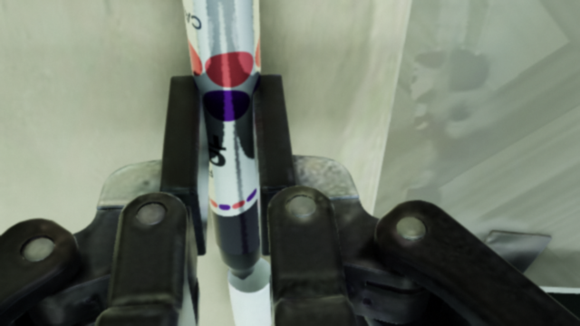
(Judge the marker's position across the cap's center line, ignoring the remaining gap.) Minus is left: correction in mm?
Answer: 2 mm
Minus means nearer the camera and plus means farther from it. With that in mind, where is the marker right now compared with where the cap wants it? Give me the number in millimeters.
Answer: -2 mm
